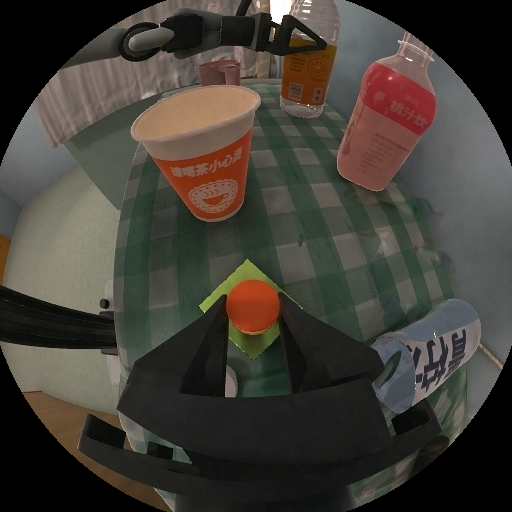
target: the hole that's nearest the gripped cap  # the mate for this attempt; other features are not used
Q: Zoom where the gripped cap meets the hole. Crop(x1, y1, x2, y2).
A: crop(190, 260, 290, 360)
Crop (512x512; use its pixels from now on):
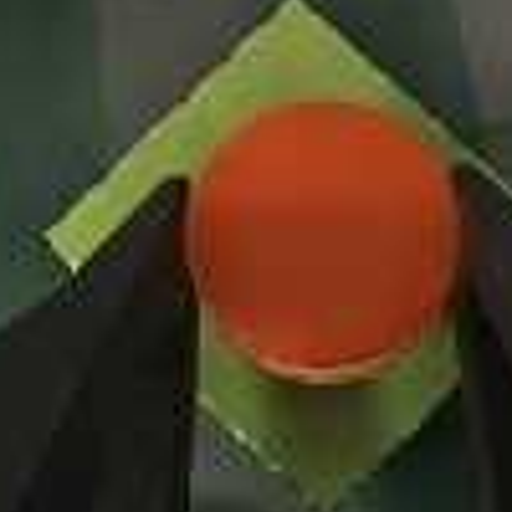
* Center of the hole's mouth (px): [324, 258]
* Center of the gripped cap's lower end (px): [323, 256]
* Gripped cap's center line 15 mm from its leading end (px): [322, 230]
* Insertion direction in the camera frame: [-0.01, 0.37, 0.93]
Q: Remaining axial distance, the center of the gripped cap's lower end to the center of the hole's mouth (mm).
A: Hard to tell when looking along the axis: probably 2 to 16 mm. A side view would settle it.
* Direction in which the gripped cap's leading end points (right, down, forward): [-0.01, 0.47, 0.88]
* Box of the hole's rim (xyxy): [198, 136, 450, 383]
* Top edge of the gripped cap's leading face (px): [323, 136]
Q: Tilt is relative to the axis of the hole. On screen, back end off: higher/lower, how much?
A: Higher, 6°
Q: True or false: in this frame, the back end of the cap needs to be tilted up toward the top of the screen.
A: False
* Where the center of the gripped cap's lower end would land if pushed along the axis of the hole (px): [323, 261]
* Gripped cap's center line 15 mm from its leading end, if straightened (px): [322, 243]
